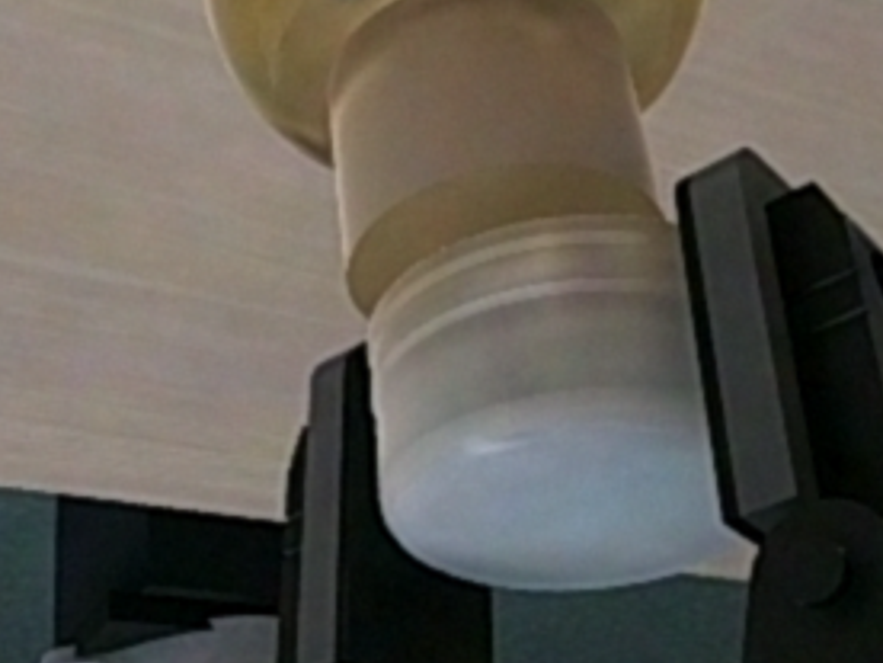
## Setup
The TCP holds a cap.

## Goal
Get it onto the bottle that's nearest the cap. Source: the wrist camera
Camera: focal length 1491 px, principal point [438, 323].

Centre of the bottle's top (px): [508, 265]
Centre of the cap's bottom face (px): [568, 331]
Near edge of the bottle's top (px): [487, 166]
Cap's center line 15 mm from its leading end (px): [582, 463]
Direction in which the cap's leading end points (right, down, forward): [-0.05, -0.85, 0.53]
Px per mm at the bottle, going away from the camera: 5.2
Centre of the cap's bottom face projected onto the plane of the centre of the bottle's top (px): [550, 240]
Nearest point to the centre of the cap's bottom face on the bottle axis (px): [523, 355]
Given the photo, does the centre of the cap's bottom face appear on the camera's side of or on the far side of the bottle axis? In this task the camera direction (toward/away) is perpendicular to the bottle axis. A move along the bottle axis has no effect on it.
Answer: Camera's side
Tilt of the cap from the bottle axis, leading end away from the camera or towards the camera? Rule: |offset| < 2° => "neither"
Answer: neither
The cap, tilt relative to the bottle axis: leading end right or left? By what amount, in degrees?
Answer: 4° right
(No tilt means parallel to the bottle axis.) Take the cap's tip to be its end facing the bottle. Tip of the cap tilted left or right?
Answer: Right
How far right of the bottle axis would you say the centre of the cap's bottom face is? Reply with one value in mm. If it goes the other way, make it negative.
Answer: +5.0
